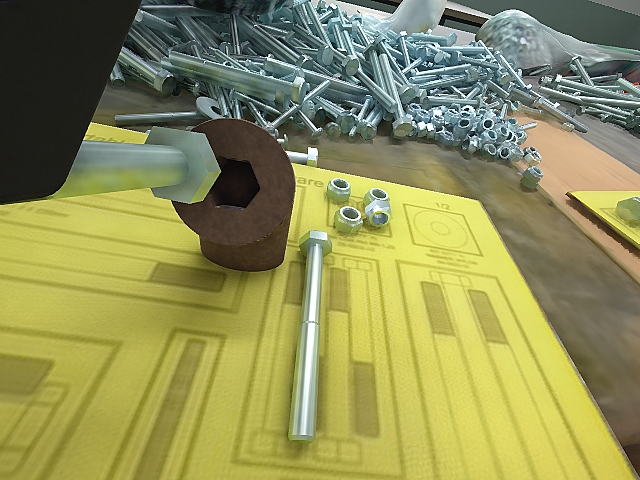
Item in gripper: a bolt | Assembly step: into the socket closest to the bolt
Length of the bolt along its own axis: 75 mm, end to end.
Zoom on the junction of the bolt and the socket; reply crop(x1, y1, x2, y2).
crop(0, 10, 290, 300)
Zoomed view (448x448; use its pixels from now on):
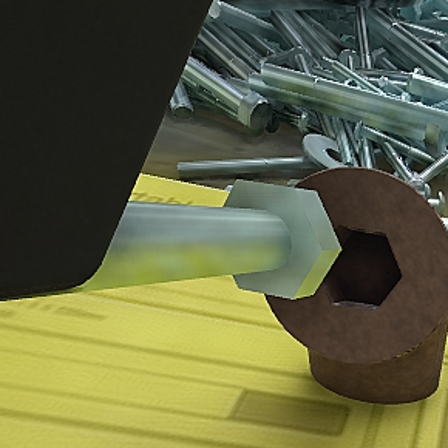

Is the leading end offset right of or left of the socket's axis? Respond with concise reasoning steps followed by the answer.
Leading end at [292, 239], socket at [357, 268]
Gap along the axis ≈ 22.3 mm
Pushed straight in, it lands at [338, 249]
Its miss has a component of 17.5 px left
Scale that way ≈ 5.64 px/mm
Offset = 17.5 / 5.64 = 3.1 mm
Answer: left

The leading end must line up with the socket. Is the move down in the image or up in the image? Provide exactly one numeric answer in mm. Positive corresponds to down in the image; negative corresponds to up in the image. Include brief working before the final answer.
Leading end at [292, 239], socket at [357, 268]
Gap along the axis ≈ 22.3 mm
Pushed straight in, it lands at [338, 249]
Its miss has a component of 19.9 px up in the image
Scale that way ≈ 5.67 px/mm
Offset = 19.9 / 5.67 = 3.5 mm
Answer: 3.5

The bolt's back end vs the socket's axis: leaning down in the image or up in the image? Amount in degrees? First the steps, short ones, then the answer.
Leading end at [292, 239]
20 mm back along its center line: [153, 243]
If it were straight, that would be at [207, 223]
The difference has a component of 19.5 px down in the image
At about 11.78 px/mm, that's 19.5 / 11.78 = 1.7 mm
Its back end leans asin(1.7 / 20) = 5° that way, so its leading end points up in the image
Answer: down, 5°

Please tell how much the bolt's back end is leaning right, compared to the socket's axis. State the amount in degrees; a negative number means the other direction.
-15

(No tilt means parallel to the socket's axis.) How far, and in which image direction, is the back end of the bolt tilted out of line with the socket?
15° to the left

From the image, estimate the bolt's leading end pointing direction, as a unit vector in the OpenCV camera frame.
[0.20, -0.26, 0.95]

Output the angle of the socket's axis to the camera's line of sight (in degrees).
13°

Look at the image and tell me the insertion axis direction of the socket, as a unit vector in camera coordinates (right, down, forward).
[-0.07, -0.18, 0.98]

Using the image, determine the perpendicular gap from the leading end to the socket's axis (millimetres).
4.7 mm
